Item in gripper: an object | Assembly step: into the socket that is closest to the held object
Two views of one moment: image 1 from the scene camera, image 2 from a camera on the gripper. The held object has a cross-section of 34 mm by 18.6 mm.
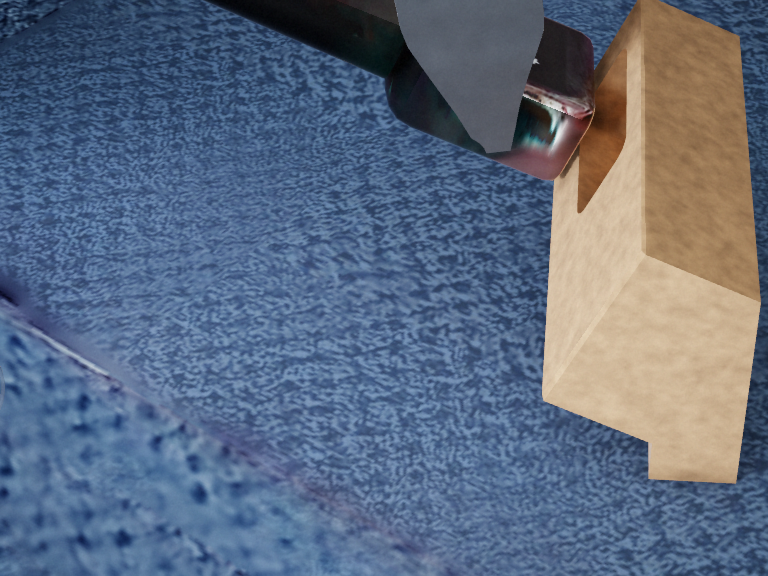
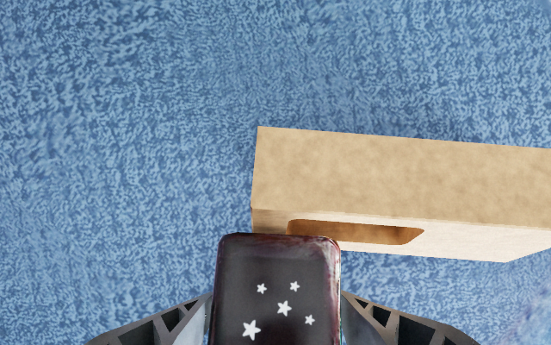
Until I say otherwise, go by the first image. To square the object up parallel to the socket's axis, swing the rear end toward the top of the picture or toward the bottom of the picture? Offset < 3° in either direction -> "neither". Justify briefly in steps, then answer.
Leading end at [574, 109]
50 mm back along its center line: [346, 16]
If it were straight, that would be at [347, 12]
The difference has a component of 4.2 px toward the bottom of the picture
At about 5.11 px/mm, that's 4.2 / 5.11 = 0.8 mm
Its rear end leans asin(0.8 / 50) = 1° that way, so its leading end points toward the top of the picture
Answer: neither

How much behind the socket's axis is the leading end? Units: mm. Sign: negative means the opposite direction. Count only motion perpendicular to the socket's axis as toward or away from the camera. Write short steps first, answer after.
The first image: leading end at [574, 109], socket at [602, 129]
The second image: leading end at [279, 241], socket at [351, 233]
Let g be the gap along the axis, d the offset away from the first image's camera, and s the offset downward in the first image
s ≈ -1.4 mm
In the first image it looks 6.7 mm out along the axis: 0.97 g + 0.25 d = 6.7
In the second image it looks -20.7 mm across the axis (right is positive): -0.94 d + 0.34 s = -20.7
Solving: g = 1.4 mm, d = 21.5 mm
Answer: 21.5

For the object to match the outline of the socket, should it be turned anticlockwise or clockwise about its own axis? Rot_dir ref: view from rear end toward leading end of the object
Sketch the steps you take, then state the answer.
Across its leading end, its midline runs from [554, 143] to [595, 74]
Matched to the socket, that would run from [554, 142] to [595, 75]
So it's rolled about 2° anticlockwise
Answer: clockwise
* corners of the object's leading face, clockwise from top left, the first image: [594, 32], [596, 119], [554, 189], [554, 100]
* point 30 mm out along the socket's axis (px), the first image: [460, 68]
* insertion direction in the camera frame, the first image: [0.91, 0.37, 0.18]
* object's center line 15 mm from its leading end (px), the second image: [276, 294]
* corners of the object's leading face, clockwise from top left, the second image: [219, 230], [340, 236], [331, 250], [226, 245]
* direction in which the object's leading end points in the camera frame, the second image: [0.05, -0.92, 0.38]
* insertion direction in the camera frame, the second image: [0.07, -0.92, 0.39]
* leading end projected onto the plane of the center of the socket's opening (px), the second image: [279, 236]
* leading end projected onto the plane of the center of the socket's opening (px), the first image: [580, 112]

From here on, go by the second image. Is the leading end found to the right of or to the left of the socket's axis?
left

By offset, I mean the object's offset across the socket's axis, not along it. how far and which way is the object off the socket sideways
20.1 mm left
